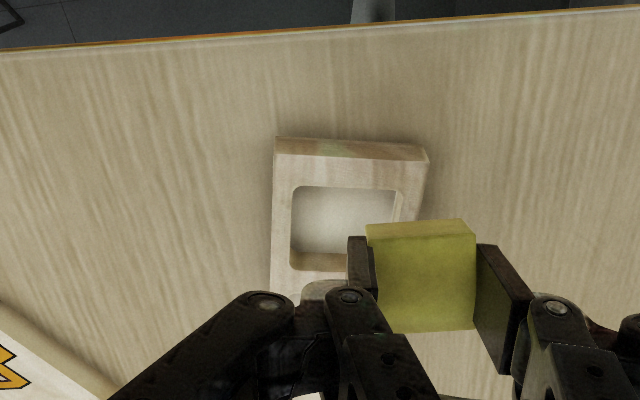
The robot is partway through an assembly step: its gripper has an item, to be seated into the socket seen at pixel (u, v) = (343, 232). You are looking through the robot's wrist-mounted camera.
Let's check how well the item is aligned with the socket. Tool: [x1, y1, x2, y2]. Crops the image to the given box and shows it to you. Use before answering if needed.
[210, 30, 580, 400]
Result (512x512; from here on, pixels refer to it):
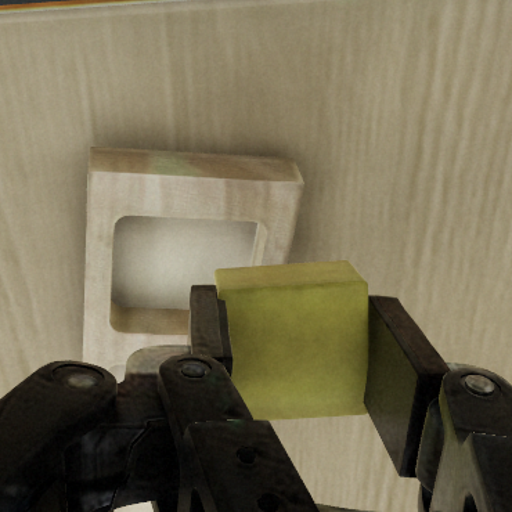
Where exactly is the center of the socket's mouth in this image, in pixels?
[184, 280]
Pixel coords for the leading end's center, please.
[283, 325]
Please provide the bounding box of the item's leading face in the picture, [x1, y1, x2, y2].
[213, 258, 351, 389]
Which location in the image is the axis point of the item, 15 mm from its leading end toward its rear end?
[293, 351]
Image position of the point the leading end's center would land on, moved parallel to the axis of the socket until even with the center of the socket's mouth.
[264, 259]
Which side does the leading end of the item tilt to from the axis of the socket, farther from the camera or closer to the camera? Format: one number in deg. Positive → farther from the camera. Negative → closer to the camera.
18.7
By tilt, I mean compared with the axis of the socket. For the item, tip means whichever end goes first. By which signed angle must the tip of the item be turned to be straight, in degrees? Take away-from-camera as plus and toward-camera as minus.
-18.7°
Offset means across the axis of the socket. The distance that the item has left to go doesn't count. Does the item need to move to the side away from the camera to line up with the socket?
Yes
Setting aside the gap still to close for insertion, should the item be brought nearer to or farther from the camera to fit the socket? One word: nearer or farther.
farther
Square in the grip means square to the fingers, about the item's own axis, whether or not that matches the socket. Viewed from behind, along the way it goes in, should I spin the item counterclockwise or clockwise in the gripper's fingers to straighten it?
clockwise
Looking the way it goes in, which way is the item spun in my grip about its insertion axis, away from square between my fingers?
Counterclockwise
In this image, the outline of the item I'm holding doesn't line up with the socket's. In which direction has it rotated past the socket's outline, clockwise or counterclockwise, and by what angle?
Counterclockwise, 9.2°.
